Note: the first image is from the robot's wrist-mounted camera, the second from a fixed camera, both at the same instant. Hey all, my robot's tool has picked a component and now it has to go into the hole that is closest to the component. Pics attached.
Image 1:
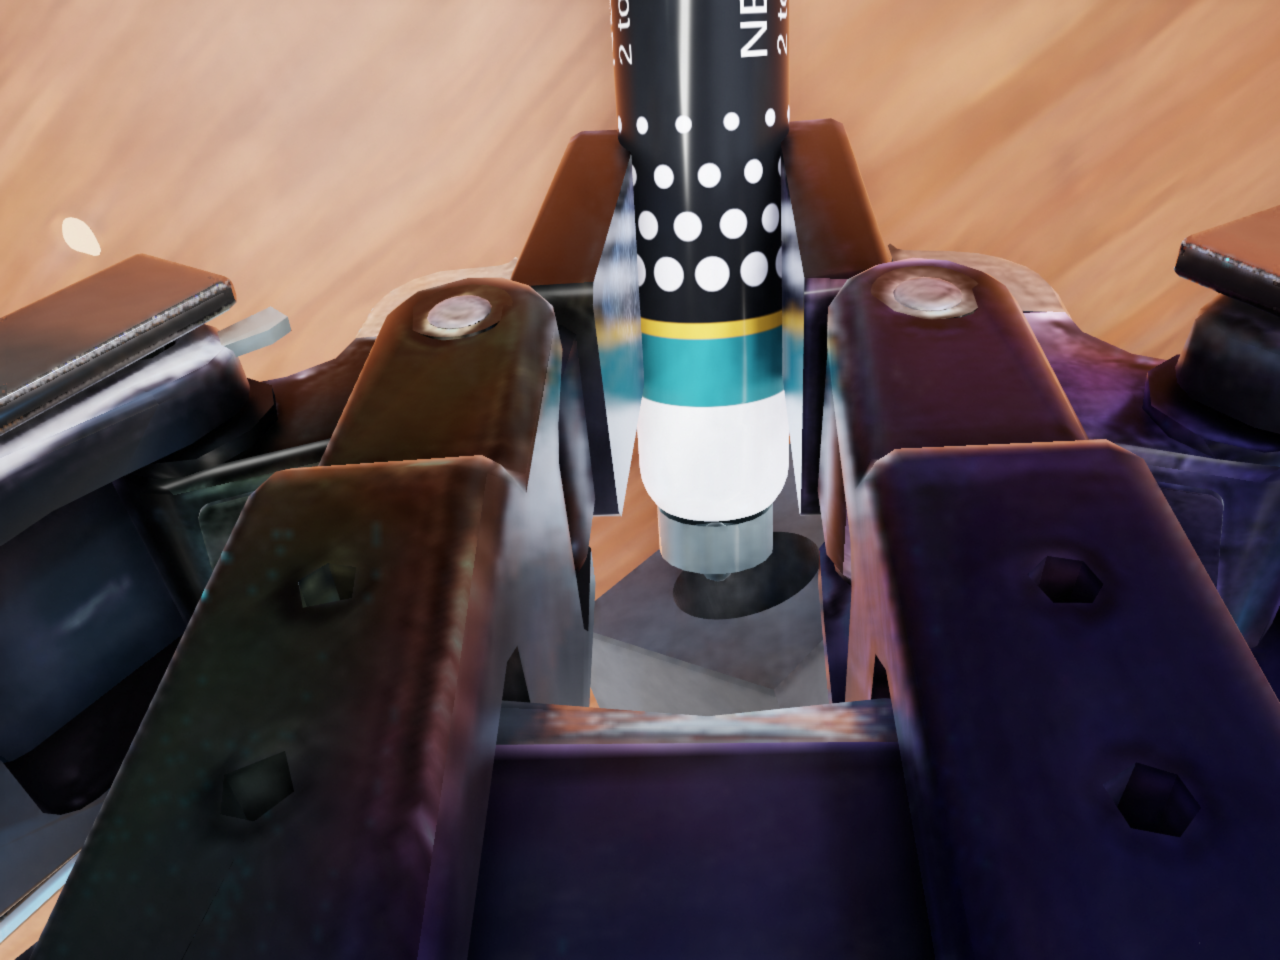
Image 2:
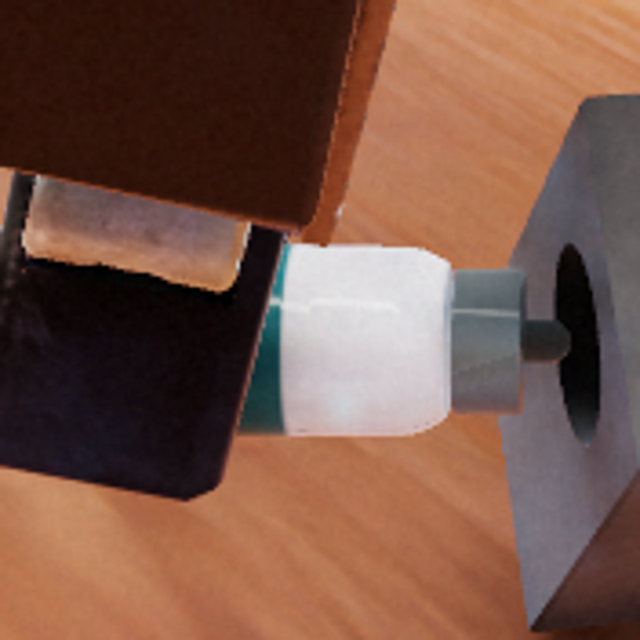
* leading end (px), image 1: [717, 579]
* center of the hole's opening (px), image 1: [745, 573]
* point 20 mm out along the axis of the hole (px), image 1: [694, 424]
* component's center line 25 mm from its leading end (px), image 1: [710, 375]
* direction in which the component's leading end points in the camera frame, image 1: [0.06, 0.92, 0.39]
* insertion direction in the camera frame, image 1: [0.32, 0.86, 0.39]
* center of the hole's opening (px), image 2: [576, 344]
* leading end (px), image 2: [570, 341]
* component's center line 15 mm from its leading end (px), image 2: [399, 340]
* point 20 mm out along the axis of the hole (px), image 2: [353, 365]
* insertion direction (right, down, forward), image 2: [0.94, -0.06, 0.34]
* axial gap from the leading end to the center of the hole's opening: 1.4 mm
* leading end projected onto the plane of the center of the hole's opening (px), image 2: [585, 340]
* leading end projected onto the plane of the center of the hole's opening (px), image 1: [720, 589]
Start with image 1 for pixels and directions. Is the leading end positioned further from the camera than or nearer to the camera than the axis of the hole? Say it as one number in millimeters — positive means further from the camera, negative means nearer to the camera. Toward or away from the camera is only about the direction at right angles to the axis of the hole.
-1.6
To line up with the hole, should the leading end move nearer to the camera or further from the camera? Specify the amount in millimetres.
further, 1.6 mm
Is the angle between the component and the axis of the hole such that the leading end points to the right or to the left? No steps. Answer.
left
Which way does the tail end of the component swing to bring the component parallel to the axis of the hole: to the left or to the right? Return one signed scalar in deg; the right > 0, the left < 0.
-15
